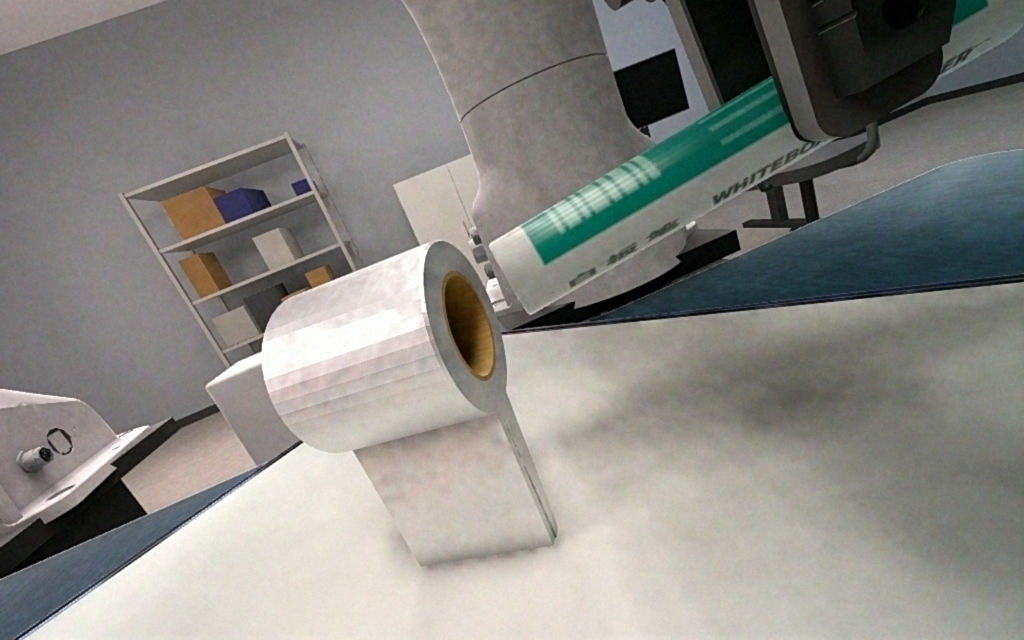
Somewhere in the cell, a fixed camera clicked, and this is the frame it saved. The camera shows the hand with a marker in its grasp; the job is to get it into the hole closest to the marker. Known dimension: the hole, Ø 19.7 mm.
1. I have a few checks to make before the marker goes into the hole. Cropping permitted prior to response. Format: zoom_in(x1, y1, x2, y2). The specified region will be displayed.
zoom_in(340, 20, 850, 530)
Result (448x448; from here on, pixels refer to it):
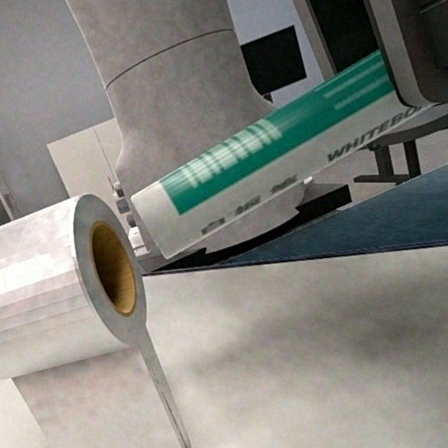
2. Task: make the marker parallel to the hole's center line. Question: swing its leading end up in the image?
yes
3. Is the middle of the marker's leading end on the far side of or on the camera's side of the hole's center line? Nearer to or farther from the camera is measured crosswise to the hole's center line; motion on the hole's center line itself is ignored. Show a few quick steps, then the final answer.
Leading end at (148, 228), hole at (115, 267)
Gap along the axis ≈ 7.1 mm
Pushed straight in, it lands at (121, 238)
Its miss has a component of 15.7 px away from the camera
Scale that way ≈ 1.49 px/mm
Offset = 15.7 / 1.49 = 10.5 mm
=> far side
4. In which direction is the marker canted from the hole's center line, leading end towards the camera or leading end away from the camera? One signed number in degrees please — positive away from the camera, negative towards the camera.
-12
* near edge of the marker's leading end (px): (145, 226)
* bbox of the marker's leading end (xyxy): [130, 197, 166, 259]
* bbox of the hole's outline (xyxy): [92, 224, 134, 312]
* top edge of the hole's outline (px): (100, 224)
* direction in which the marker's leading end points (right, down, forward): [-0.86, 0.50, 0.08]
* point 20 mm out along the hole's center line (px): (203, 239)
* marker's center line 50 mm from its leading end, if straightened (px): (376, 149)
